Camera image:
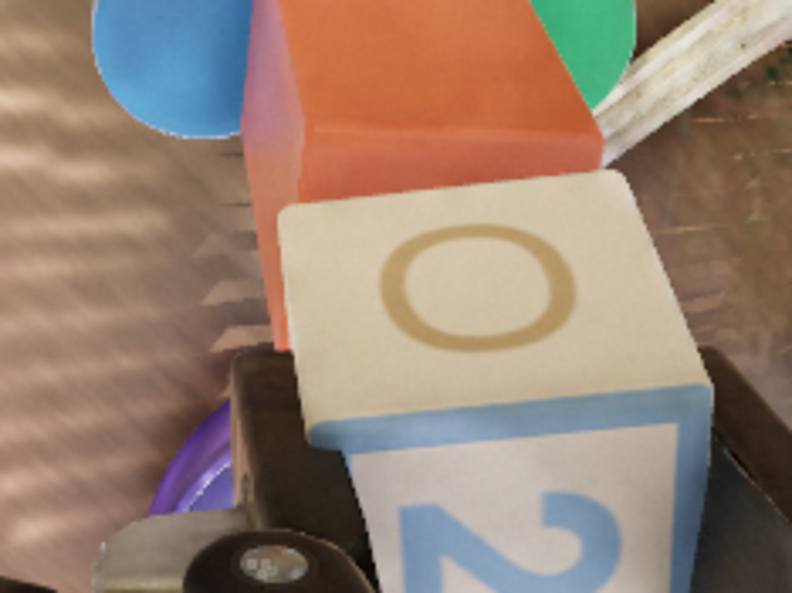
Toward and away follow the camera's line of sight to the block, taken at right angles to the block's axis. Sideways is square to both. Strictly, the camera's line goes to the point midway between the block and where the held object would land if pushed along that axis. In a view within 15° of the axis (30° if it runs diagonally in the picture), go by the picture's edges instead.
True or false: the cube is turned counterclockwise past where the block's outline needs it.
True
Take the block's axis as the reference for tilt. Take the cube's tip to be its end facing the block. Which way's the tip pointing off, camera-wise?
Toward the camera.
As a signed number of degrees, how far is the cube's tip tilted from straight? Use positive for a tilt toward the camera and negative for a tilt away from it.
+6°
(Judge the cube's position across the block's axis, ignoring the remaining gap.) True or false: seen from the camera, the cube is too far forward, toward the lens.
True
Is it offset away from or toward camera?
Toward
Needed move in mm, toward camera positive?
-2.9 mm
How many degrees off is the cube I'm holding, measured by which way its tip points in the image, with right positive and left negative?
2°
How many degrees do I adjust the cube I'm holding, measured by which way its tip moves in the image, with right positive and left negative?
-2°
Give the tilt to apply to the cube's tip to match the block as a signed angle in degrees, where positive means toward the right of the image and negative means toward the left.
-2°
